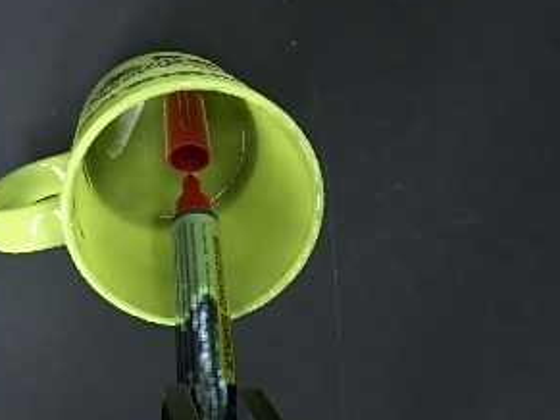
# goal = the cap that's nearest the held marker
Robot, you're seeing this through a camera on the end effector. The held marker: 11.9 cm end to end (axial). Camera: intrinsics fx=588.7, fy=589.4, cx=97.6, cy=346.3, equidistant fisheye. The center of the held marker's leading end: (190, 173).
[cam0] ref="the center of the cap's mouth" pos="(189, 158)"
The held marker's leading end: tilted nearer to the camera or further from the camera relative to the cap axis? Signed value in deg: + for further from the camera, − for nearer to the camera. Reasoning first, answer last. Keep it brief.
Leading end at (190, 173)
50 mm back along its center line: (199, 272)
If it were straight, that would be at (198, 282)
The difference has a component of 8.5 px nearer to the camera
At about 1.53 px/mm, that's 8.5 / 1.53 = 5.6 mm
Its back end leans asin(5.6 / 50) = 6° that way, so its leading end points further from the camera
Answer: 6
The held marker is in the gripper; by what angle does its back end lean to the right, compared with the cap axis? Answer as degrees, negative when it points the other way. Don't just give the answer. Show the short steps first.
Leading end at (190, 173)
50 mm back along its center line: (199, 272)
If it were straight, that would be at (198, 282)
The difference has a component of 1.3 px to the right
At about 2.92 px/mm, that's 1.3 / 2.92 = 0.4 mm
Its back end leans asin(0.4 / 50) = 0° that way
Answer: 0
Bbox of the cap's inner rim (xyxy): [170, 145, 207, 170]
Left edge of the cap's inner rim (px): (170, 159)
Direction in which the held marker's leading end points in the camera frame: [0.04, -0.85, 0.52]
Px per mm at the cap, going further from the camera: 1.7
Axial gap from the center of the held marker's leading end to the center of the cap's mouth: 6.8 mm
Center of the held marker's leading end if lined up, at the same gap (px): (190, 170)
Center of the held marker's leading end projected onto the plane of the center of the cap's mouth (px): (189, 161)
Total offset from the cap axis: 1.6 mm
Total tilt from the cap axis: 6°
